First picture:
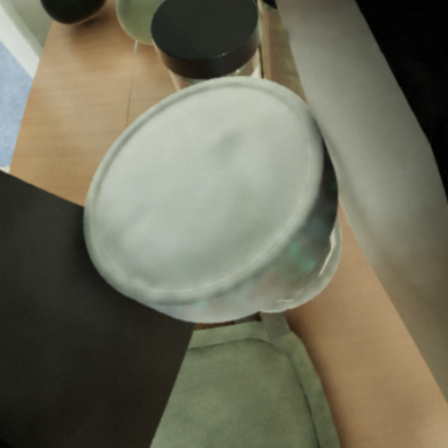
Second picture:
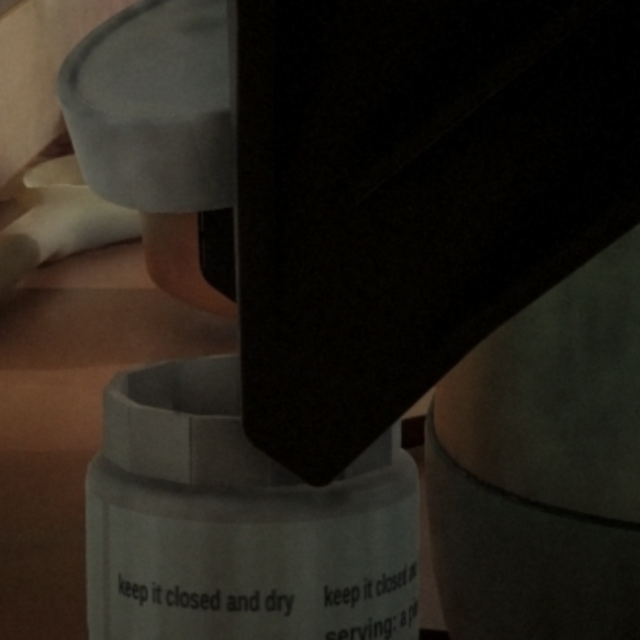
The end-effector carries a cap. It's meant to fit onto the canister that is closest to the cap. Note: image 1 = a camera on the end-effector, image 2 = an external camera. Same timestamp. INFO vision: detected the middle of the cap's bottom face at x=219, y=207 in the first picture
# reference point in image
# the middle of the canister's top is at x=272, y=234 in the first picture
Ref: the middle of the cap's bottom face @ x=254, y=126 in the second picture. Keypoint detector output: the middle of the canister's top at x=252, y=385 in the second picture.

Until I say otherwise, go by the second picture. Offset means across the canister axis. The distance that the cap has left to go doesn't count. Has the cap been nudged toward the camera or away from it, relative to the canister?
Toward it
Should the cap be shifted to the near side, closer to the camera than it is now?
No
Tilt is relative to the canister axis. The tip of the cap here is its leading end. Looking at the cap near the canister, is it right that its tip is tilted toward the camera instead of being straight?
No
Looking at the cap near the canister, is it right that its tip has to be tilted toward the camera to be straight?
Yes
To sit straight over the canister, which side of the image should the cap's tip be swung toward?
Left
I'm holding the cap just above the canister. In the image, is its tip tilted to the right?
Yes
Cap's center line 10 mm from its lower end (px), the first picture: x=193, y=178
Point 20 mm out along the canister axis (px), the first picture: x=271, y=214
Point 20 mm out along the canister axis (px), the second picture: x=251, y=221
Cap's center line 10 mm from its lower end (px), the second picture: x=231, y=50
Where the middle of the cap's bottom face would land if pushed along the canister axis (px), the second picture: x=254, y=403
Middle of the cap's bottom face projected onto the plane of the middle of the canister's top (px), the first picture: x=236, y=242
